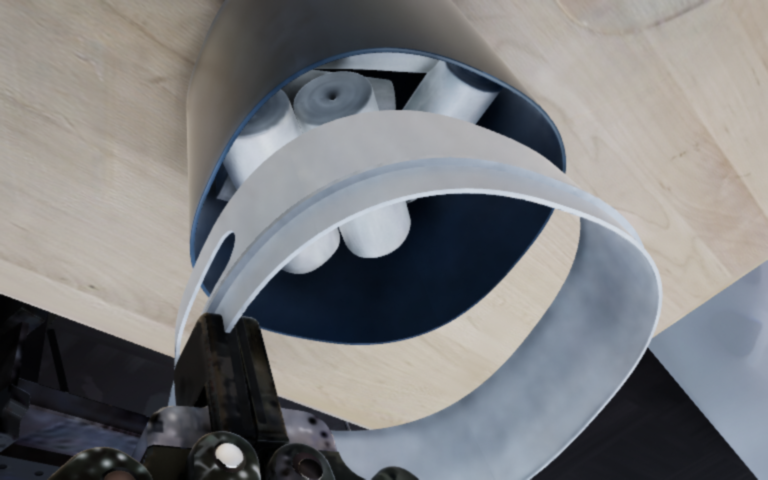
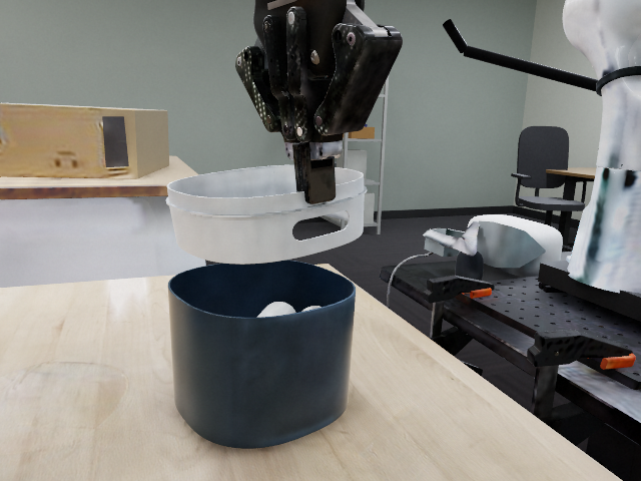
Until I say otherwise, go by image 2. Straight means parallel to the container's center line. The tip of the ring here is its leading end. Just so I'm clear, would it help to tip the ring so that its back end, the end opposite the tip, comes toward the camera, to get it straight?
No
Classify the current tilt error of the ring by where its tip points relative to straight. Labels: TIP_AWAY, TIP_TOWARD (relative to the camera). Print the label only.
TIP_AWAY
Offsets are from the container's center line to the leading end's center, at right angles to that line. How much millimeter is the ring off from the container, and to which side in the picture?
5.4 mm to the right
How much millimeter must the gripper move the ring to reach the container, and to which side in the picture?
5.4 mm to the left
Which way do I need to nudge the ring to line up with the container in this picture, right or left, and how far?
Left, 5.4 mm
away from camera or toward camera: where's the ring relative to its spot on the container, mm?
toward camera, 7.7 mm
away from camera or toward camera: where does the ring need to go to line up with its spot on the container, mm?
away from camera, 7.7 mm
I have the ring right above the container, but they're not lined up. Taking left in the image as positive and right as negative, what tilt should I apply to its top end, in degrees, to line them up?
-4.9°
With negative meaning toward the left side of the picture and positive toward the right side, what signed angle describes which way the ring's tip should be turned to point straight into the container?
-4.9°
